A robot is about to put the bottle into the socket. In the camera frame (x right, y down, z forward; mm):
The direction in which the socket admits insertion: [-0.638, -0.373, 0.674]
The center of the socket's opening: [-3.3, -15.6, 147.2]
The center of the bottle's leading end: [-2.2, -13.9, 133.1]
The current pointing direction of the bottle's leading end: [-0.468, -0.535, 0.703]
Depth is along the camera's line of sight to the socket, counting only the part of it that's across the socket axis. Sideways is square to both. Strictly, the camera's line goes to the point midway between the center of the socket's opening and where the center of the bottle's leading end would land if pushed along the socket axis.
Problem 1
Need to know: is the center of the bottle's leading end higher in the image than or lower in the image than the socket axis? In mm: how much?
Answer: 0.2 mm higher

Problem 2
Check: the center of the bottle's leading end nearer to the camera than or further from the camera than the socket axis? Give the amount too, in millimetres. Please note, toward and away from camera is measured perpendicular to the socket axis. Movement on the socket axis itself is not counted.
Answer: 9.2 mm nearer

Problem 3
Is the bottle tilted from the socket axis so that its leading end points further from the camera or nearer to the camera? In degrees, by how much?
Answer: 5 degrees further

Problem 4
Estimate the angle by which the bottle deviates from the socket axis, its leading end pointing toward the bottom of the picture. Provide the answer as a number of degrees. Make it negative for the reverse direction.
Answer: -13
